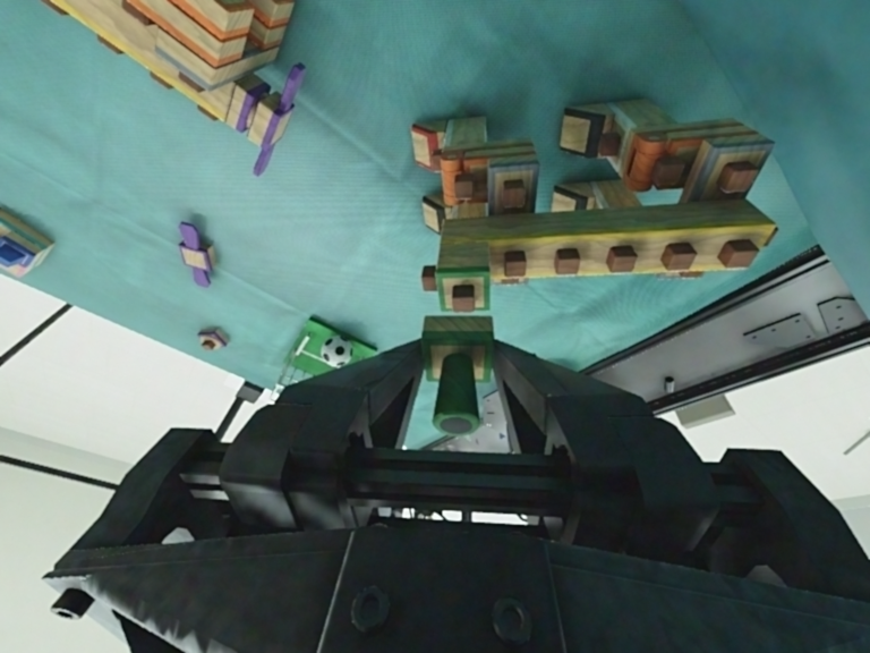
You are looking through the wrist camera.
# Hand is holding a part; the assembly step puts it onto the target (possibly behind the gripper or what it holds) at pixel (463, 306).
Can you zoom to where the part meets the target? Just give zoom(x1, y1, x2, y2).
zoom(340, 250, 580, 490)
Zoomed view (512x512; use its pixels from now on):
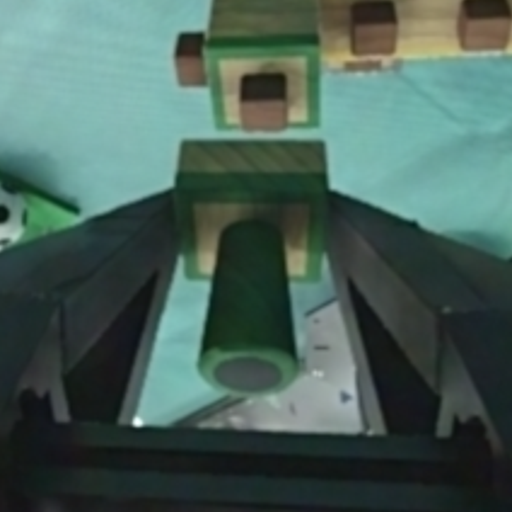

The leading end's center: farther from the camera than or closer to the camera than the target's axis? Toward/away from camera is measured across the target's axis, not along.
Closer

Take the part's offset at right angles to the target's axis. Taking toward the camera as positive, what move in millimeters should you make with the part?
-11 mm

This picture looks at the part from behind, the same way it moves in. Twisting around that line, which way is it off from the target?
Clockwise.

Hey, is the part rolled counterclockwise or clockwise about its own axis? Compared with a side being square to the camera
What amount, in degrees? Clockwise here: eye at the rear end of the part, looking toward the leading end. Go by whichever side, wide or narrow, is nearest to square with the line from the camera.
2 degrees counterclockwise
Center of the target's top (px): [263, 118]
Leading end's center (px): [252, 186]
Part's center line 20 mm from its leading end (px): [251, 256]
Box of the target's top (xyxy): [237, 100, 287, 136]
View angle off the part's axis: 47 degrees
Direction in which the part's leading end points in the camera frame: [0.07, -0.71, 0.71]

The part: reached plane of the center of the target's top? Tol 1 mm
No
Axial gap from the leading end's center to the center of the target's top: 34 mm
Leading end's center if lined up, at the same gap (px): [258, 216]
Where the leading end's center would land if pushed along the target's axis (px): [258, 88]
